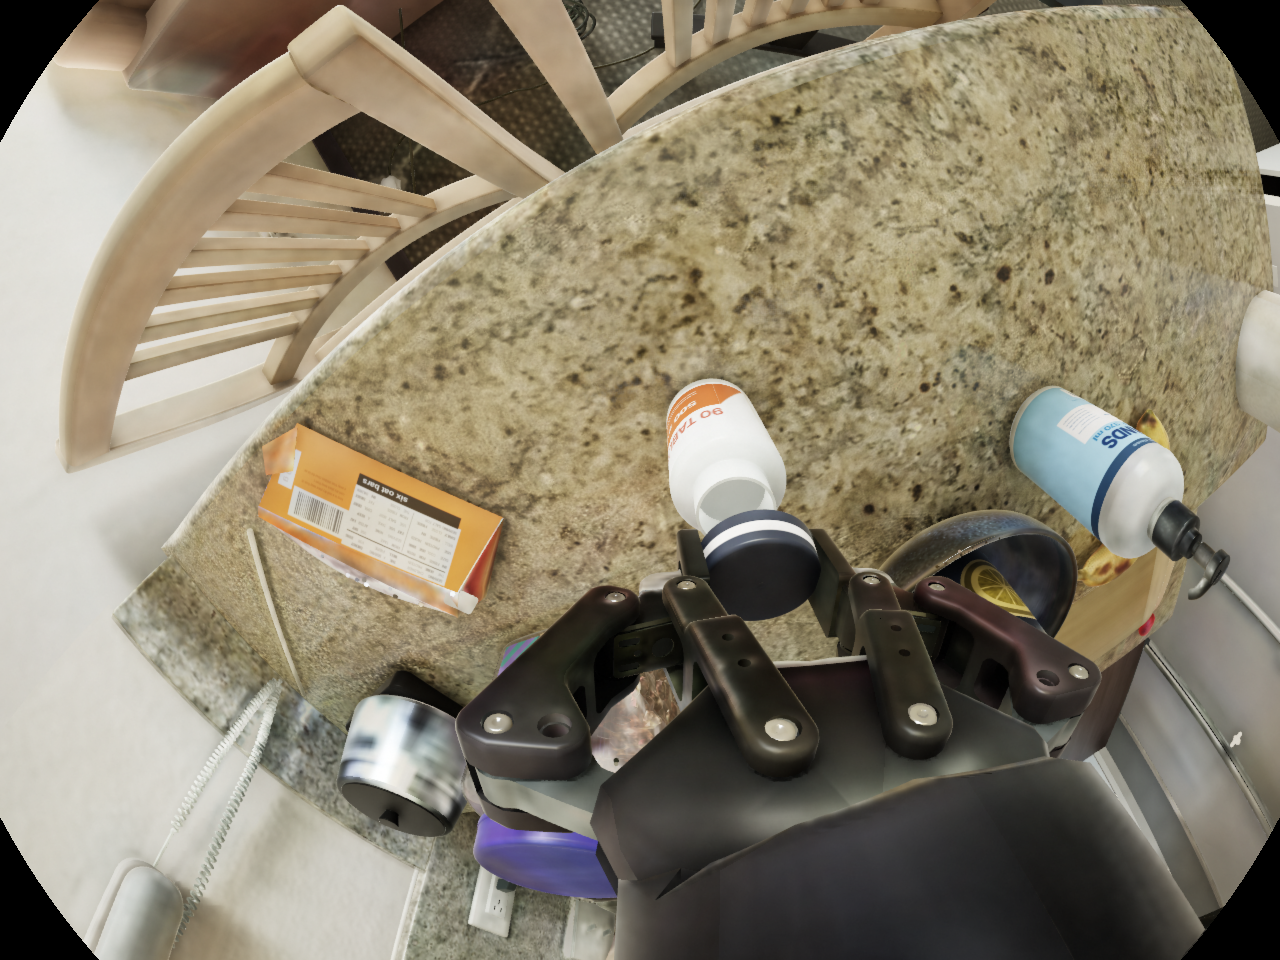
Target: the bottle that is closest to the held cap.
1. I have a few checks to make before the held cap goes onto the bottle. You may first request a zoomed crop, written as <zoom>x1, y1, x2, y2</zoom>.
<zoom>630, 400, 860, 630</zoom>
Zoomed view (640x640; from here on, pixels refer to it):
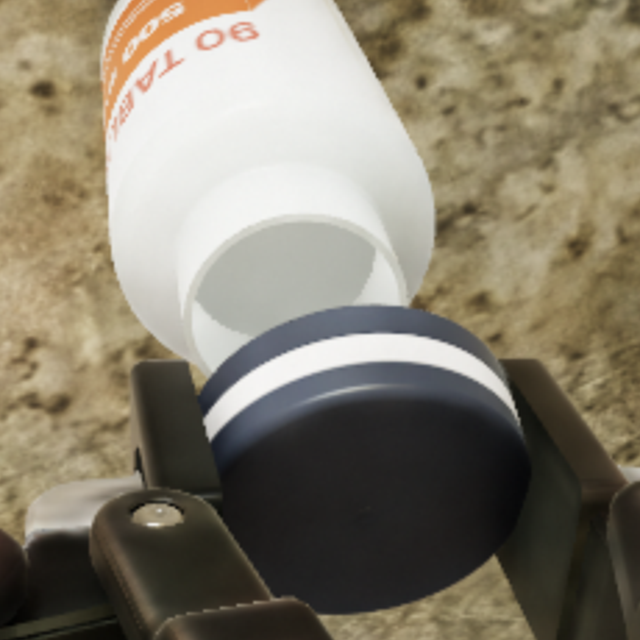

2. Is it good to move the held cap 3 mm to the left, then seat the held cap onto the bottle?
No. Tilt the held cap's tail end 3° to the right and 9° toward the viewer, pivoting on its leading end. Then make that move, and push it straight on.

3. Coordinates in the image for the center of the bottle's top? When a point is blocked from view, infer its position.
[296, 315]

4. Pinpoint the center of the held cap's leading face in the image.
[349, 426]

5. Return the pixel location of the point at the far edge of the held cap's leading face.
[376, 526]

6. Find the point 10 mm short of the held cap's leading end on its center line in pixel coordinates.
[361, 487]

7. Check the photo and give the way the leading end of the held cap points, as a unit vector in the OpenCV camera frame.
[0.03, -0.60, 0.80]

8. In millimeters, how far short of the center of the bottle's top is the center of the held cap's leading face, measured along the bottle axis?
28 mm

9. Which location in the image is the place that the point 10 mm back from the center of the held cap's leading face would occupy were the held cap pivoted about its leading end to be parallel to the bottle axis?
[363, 476]

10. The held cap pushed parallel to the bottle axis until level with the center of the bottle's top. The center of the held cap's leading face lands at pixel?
[315, 308]
